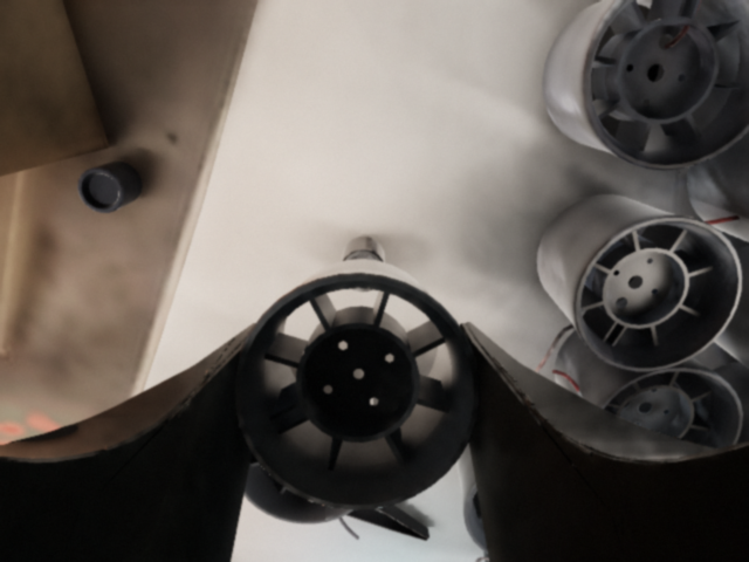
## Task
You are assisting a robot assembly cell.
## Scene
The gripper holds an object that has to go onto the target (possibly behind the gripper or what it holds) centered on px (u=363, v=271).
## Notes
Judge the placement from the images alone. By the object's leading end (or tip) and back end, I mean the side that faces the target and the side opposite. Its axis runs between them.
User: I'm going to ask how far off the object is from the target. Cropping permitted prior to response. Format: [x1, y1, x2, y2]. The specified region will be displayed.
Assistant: [250, 200, 550, 500]
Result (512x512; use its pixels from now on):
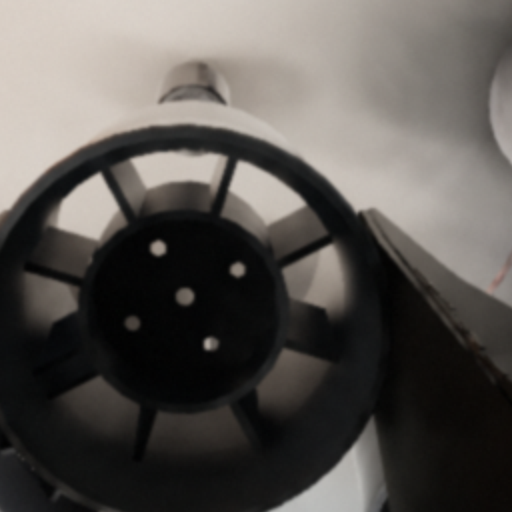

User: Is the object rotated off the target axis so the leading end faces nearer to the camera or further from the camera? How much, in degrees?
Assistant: 12° further

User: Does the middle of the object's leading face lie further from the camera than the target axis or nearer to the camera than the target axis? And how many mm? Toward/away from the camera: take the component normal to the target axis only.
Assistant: 8.0 mm further

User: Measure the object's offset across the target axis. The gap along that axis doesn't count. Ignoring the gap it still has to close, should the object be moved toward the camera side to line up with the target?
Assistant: Yes
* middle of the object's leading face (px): [189, 238]
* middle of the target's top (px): [192, 121]
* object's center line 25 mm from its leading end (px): [186, 278]
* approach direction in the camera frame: [-0.01, -0.35, 0.94]
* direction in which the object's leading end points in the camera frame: [-0.01, -0.15, 0.99]
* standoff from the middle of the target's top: 42.9 mm
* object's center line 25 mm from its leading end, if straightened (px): [186, 308]
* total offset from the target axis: 8.0 mm
